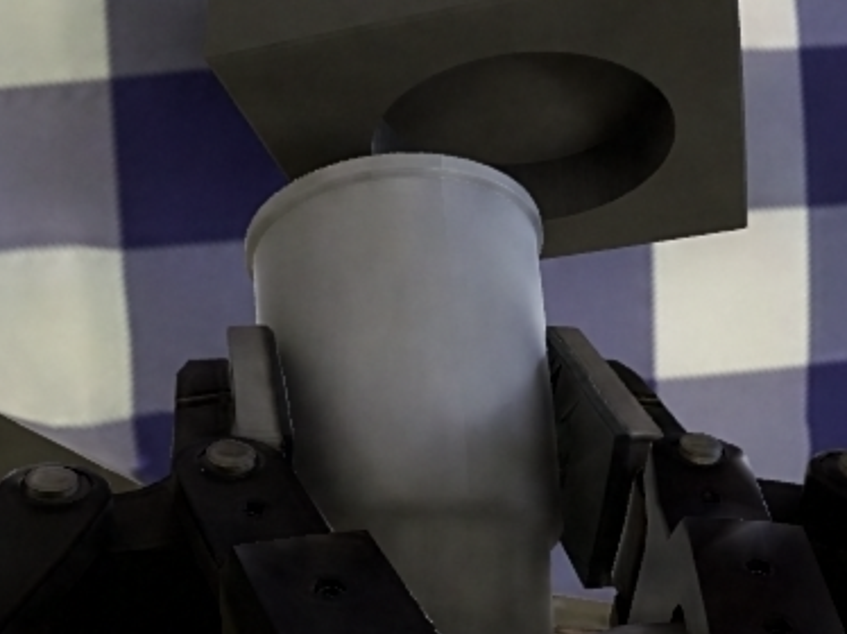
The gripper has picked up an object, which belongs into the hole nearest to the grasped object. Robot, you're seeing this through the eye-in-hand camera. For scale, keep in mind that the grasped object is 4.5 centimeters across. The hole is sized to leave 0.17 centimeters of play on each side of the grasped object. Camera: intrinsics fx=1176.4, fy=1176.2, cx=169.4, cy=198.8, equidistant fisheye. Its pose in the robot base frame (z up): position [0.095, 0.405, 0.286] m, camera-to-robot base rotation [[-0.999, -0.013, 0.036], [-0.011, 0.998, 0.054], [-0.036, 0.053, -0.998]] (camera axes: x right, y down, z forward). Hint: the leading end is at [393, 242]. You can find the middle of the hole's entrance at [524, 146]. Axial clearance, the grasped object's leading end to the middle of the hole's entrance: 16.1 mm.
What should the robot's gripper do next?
Tilt the object's tail end 4 degrees to the left and 4 degrees away from the viewer, pivoting on its leading end. Shift the object 0.0211 m to the right. Then slide it straight in.

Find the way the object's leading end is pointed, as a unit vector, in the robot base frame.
[0.00, -0.78, -0.62]

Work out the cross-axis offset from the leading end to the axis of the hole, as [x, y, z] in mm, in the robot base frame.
[-20.7, -1.5, 4.1]

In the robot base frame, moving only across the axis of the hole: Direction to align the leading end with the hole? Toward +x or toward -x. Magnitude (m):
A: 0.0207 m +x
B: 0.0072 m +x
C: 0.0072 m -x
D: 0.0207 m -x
D

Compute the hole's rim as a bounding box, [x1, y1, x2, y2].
[372, 51, 674, 222]

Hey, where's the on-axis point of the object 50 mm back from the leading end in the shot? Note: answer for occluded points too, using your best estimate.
[417, 562]

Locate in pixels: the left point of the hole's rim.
[372, 155]

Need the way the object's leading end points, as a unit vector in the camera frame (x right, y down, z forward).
[0.03, -0.82, 0.58]

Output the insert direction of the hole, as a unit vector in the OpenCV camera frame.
[0.08, -0.86, 0.51]

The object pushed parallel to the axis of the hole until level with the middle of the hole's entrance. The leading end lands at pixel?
[391, 153]
